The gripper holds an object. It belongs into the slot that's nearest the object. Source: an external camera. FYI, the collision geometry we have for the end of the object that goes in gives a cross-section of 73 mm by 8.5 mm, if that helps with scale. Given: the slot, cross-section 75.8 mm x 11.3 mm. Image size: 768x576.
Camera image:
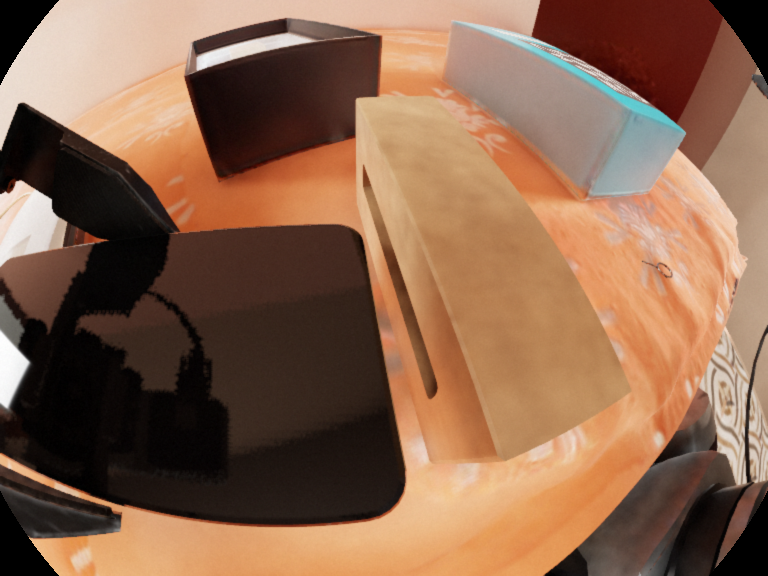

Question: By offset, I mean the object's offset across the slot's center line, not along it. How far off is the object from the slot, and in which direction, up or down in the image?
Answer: 19 mm down
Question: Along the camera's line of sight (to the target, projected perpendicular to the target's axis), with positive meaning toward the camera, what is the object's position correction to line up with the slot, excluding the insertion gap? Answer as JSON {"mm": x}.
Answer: {"mm": -13}
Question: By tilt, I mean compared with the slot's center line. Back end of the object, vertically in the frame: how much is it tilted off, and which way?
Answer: 7°, up
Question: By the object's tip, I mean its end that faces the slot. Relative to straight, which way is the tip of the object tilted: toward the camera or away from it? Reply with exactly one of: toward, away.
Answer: away
